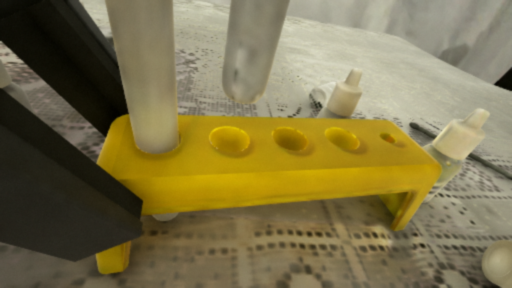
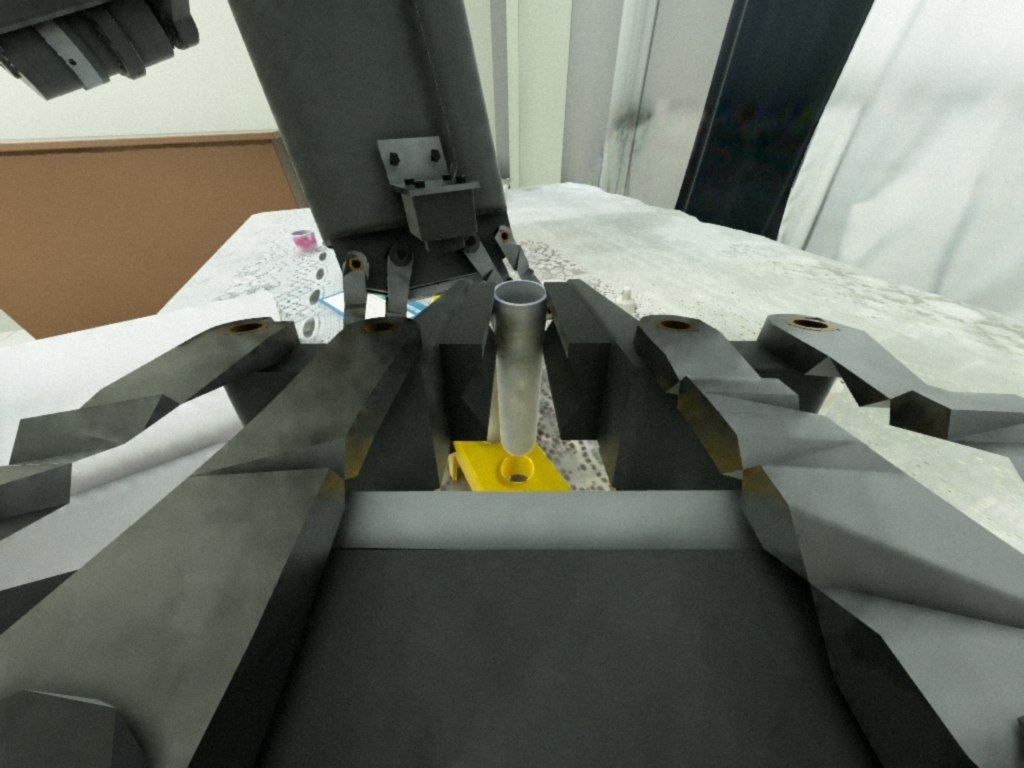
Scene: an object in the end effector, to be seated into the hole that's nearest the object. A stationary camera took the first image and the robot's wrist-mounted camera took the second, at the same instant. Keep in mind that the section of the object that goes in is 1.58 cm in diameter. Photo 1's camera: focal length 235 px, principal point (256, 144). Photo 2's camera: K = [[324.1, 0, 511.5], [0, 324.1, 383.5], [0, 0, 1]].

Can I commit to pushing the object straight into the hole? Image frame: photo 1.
Not yet. Move the object 2.1 mm left. Then guide it straight in.
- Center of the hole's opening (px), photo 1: (229, 138)
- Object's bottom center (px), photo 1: (241, 96)
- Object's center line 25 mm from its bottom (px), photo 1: (256, 22)
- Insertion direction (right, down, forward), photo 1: [-0.18, 0.76, 0.62]
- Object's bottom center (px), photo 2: (518, 446)
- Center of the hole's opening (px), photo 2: (517, 467)
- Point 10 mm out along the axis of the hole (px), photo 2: (517, 455)
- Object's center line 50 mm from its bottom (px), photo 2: (519, 360)
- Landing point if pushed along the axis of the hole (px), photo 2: (518, 471)
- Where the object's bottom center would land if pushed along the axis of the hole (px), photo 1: (235, 139)
